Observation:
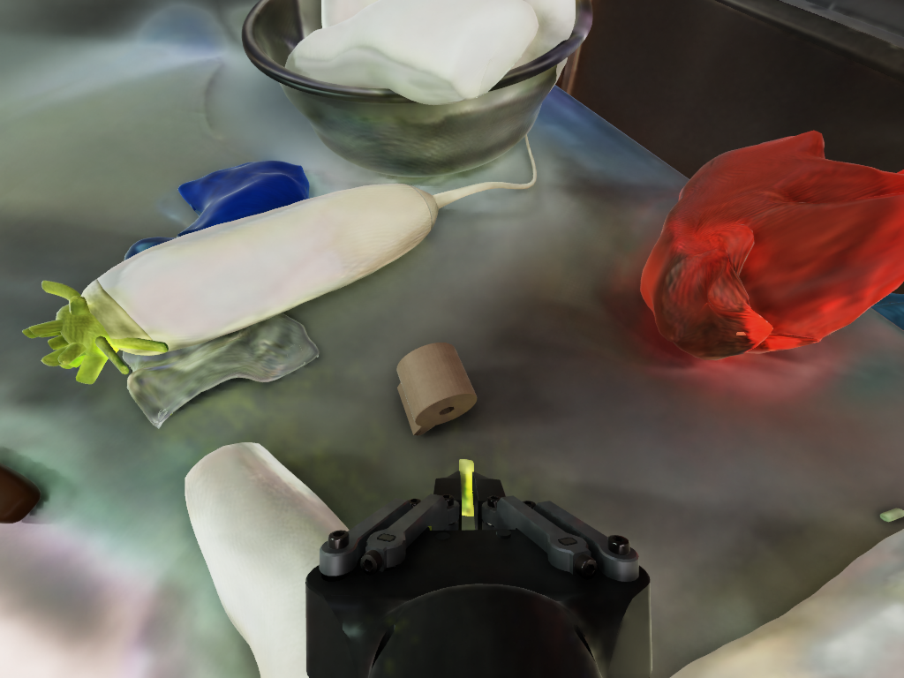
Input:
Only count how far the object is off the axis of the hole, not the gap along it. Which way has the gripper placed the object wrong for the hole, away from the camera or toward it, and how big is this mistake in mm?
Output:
Toward the camera, 3 mm.
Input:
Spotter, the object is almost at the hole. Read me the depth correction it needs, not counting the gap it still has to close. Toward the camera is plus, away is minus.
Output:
-3 mm
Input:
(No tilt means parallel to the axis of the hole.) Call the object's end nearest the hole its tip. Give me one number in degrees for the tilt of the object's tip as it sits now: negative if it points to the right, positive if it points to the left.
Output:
-21.8°
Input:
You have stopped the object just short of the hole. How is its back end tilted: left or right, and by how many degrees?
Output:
Left, 21.8°
